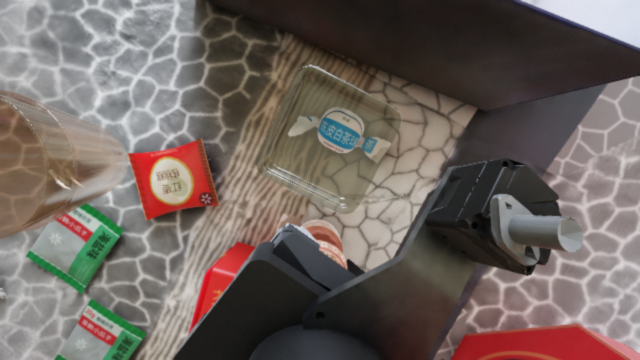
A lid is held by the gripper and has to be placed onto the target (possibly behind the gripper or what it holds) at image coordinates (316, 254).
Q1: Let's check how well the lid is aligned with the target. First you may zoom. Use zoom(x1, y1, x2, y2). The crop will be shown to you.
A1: zoom(250, 210, 370, 330)
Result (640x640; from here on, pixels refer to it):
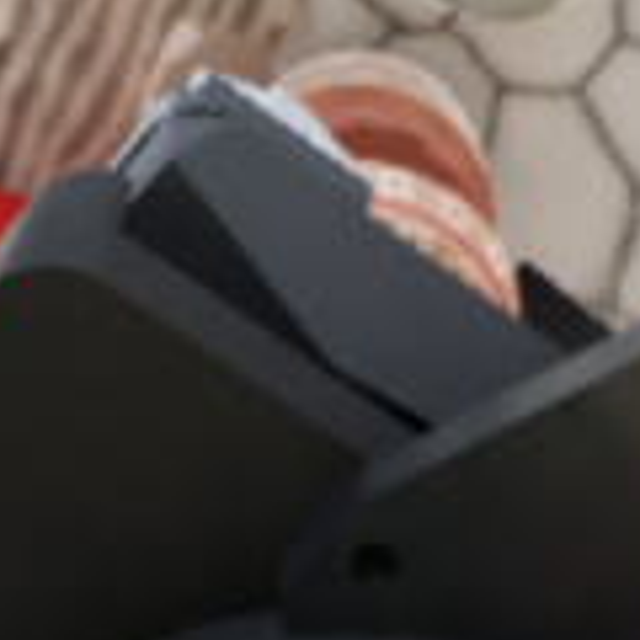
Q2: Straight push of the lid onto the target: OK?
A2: Not yet. Swing the lid's back end 6° right and 15° toward the camera, pivoting on its leading end. Shift the lid 1.6 mm away from the camera. Then guide it straight on.
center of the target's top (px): [354, 238]
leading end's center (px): [355, 296]
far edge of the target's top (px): [349, 357]
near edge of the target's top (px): [359, 117]
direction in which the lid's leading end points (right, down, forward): [0.11, -0.36, 0.93]
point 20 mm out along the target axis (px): [351, 297]
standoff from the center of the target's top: 22.7 mm
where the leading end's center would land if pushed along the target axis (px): [358, 229]
